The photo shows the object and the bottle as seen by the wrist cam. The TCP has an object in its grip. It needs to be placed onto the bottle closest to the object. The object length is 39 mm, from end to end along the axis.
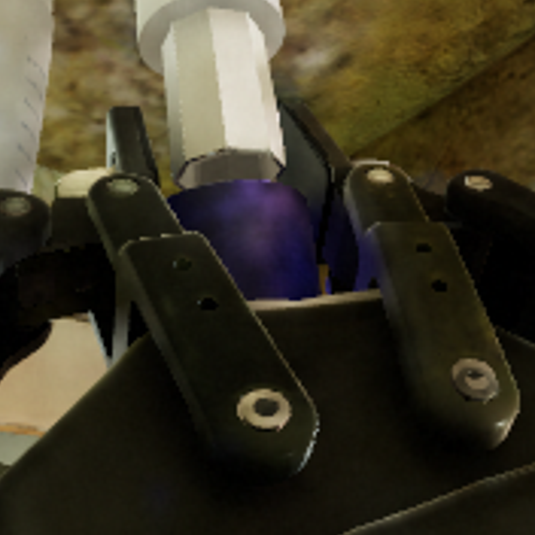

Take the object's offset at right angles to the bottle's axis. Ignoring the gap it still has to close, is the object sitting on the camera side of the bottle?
No
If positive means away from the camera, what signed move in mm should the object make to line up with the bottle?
-6.5 mm
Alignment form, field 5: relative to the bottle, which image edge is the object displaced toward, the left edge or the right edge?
Left edge
